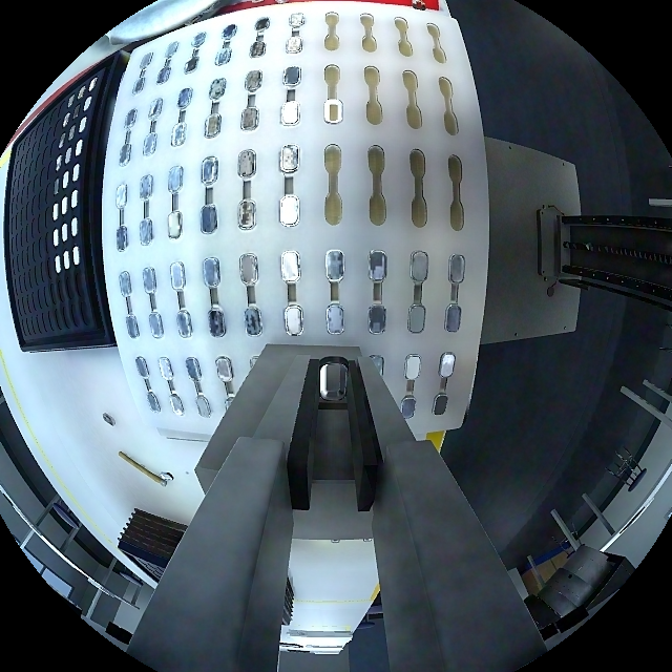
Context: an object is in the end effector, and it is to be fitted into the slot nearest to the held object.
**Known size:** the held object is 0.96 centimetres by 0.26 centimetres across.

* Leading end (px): (332, 399)
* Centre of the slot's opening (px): (332, 406)
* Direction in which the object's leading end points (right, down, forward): [-0.03, 0.88, 0.48]
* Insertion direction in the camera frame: [-0.04, 0.95, 0.31]
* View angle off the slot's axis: 56°
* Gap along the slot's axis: 1 mm
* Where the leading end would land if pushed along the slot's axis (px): (332, 402)
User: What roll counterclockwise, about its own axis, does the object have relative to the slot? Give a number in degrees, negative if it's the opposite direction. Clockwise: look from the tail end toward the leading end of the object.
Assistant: 2
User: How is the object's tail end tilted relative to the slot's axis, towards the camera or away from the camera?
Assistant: Towards
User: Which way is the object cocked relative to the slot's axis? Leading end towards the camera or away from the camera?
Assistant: Away
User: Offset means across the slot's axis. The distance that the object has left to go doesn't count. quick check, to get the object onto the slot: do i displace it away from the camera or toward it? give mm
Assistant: toward the camera, 2 mm
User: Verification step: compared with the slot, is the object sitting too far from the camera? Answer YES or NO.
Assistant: YES
